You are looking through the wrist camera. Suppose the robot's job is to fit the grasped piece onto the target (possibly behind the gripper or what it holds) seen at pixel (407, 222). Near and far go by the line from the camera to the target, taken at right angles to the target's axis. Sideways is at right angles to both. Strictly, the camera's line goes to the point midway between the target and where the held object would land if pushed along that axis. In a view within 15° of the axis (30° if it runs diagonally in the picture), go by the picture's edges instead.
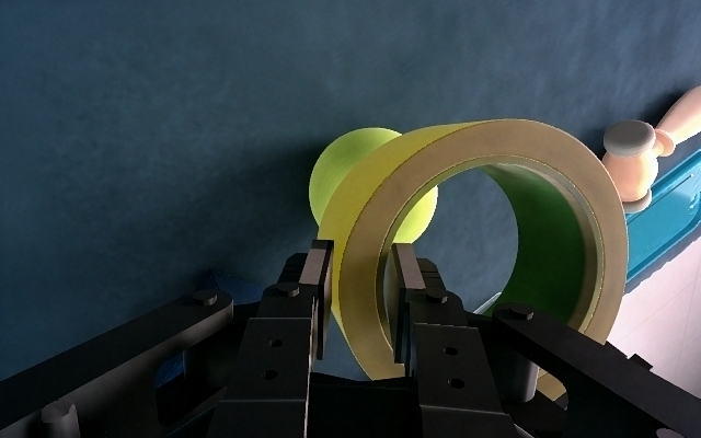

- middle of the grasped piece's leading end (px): (437, 247)
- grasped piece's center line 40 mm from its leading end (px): (482, 271)
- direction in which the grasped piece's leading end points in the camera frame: [-0.21, -0.15, 0.97]
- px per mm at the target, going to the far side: 1.5
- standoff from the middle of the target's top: 23 mm
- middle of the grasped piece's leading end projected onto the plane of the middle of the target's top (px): (408, 222)

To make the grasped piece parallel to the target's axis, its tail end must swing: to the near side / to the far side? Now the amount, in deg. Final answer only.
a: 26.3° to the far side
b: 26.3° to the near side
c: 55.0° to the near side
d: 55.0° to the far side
a

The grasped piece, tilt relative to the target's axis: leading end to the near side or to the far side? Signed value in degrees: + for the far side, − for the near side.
26.3

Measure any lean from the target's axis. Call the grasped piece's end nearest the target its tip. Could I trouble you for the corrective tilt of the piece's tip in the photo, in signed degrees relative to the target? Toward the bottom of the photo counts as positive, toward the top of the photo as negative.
-5.1°

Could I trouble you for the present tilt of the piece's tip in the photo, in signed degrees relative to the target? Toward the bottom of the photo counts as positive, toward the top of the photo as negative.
+5.1°
